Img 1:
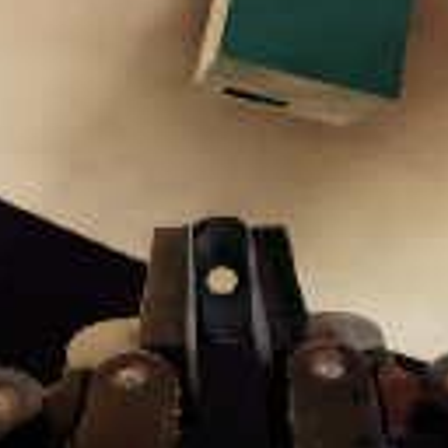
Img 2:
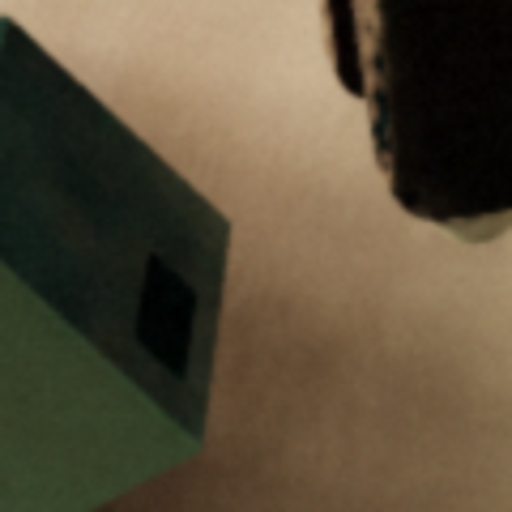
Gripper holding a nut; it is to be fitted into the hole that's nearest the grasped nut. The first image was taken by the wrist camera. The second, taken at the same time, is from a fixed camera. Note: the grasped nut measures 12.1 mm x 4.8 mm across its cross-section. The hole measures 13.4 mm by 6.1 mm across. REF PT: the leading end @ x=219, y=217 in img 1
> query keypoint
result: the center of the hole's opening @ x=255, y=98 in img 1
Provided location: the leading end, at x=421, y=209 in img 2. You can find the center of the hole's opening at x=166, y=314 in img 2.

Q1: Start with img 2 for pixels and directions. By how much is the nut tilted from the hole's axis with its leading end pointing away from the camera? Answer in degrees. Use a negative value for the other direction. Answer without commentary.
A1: -12

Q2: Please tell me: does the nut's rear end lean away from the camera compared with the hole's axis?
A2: yes

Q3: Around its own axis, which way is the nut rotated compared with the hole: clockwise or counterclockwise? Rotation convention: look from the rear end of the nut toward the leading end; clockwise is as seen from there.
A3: counterclockwise
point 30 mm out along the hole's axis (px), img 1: x=225, y=241
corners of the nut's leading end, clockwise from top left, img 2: x=380, y=159, x=417, y=188, x=464, y=260, x=425, y=230
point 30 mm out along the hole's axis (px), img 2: x=447, y=147
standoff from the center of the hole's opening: 25 mm
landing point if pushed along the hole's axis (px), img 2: x=185, y=346
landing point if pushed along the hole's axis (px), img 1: x=244, y=98
